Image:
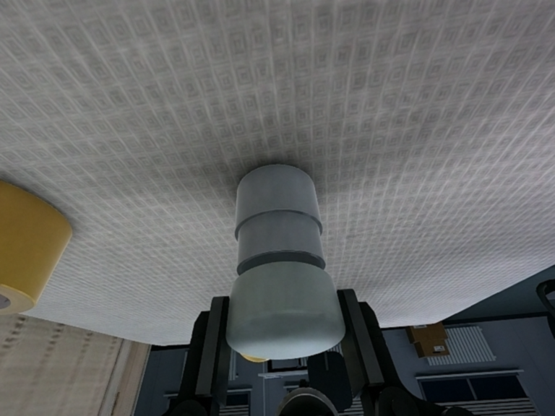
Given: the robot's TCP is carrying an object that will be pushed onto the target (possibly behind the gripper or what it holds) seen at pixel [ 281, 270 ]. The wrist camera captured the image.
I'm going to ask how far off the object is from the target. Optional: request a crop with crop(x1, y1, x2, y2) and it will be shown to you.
crop(230, 220, 400, 390)
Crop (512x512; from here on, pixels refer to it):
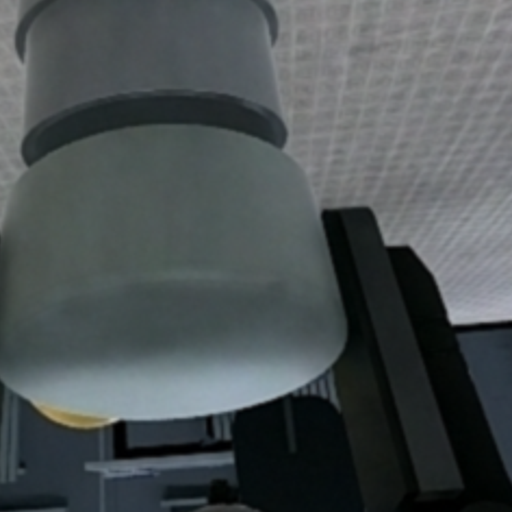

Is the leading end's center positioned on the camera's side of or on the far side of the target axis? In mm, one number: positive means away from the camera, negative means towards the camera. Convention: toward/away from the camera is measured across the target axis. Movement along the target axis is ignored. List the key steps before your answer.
Leading end at [159, 217], target at [154, 151]
Gap along the axis ≈ 9.7 mm
Pushed straight on, it lands at [155, 161]
Its miss has a component of 10.2 px away from the camera
Scale that way ≈ 2.22 px/mm
Offset = 10.2 / 2.22 = 4.6 mm
Answer: +4.6

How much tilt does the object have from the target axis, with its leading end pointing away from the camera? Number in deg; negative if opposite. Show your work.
If it were straight, the object would be seen about 73° from end-on
It's seen about 61° from end-on
Its back end leans 73 - 61 = 12° towards the camera, so its leading end points away from the camera
Answer: +12
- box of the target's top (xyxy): [20, 90, 287, 196]
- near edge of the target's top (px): [150, 90]
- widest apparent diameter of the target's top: 267 px
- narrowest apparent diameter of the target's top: 103 px
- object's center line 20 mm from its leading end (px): [168, 344]
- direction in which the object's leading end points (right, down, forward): [-0.05, -0.66, 0.75]
